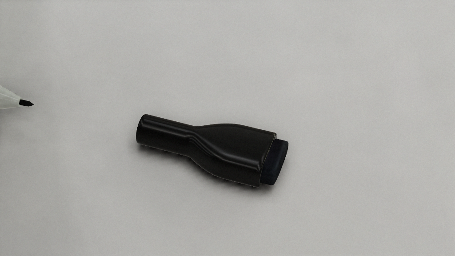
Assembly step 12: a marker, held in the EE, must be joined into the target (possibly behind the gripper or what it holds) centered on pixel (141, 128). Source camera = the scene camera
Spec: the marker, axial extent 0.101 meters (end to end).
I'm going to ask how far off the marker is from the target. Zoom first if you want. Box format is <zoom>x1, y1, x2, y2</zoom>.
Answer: <zoom>0, 40, 190, 230</zoom>
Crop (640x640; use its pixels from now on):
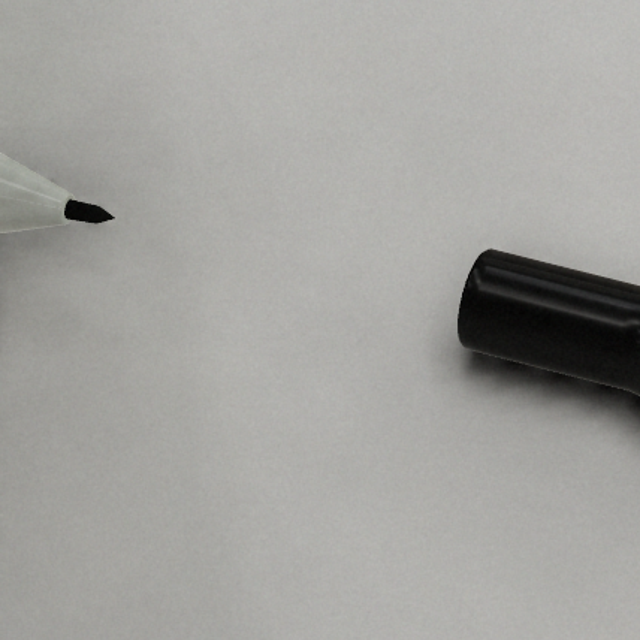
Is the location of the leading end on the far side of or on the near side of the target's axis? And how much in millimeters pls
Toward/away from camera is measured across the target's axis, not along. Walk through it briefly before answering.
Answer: Leading end at [115, 218], target at [475, 298]
Gap along the axis ≈ 33.8 mm
Pushed straight in, it lands at [442, 300]
Its miss has a component of 31.4 px to the near side
Scale that way ≈ 3.02 px/mm
Offset = 31.4 / 3.02 = 10.4 mm
So: near side, 10.4 mm
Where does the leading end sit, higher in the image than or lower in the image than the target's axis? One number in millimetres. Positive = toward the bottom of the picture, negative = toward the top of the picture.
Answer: 1.0
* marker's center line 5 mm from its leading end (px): [69, 209]
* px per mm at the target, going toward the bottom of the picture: 10.3
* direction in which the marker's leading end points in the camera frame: [0.95, 0.18, -0.25]
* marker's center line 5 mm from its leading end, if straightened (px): [68, 206]
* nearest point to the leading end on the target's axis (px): [158, 218]
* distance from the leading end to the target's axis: 10.5 mm
